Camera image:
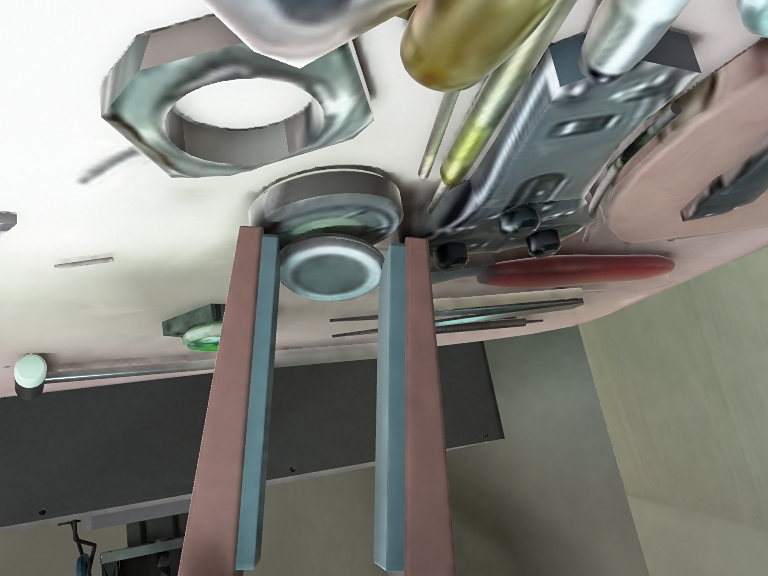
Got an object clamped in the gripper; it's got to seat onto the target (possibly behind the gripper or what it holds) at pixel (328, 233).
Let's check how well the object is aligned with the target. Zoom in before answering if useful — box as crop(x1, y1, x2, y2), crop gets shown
crop(220, 110, 510, 400)
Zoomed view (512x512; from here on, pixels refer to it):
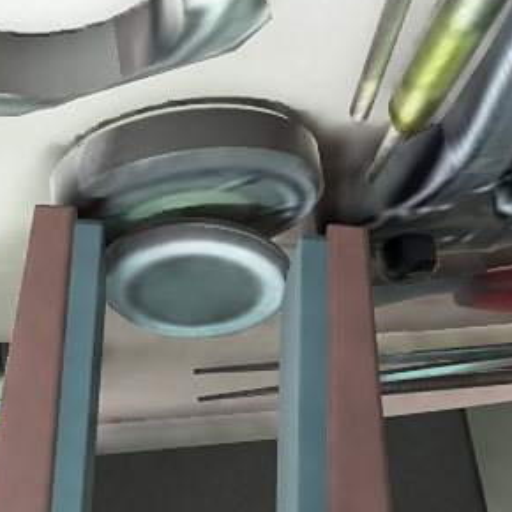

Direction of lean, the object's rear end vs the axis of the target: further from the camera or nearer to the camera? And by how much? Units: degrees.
17° nearer

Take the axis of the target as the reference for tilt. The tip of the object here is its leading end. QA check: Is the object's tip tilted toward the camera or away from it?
The tip is tilted 17° away from the camera.

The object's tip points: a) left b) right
b

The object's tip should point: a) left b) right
a

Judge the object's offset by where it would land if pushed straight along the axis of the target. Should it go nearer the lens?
Yes

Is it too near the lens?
No

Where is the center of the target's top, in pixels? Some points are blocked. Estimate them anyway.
[191, 217]

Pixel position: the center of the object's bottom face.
[196, 271]

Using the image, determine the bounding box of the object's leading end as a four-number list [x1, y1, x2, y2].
[99, 213, 292, 321]

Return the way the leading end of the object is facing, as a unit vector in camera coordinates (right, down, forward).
[-0.02, -0.84, 0.54]

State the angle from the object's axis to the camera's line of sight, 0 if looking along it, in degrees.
55

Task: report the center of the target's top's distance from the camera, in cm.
13.8 cm

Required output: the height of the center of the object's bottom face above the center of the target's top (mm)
4.6

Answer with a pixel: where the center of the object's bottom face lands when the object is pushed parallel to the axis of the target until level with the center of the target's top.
[190, 237]
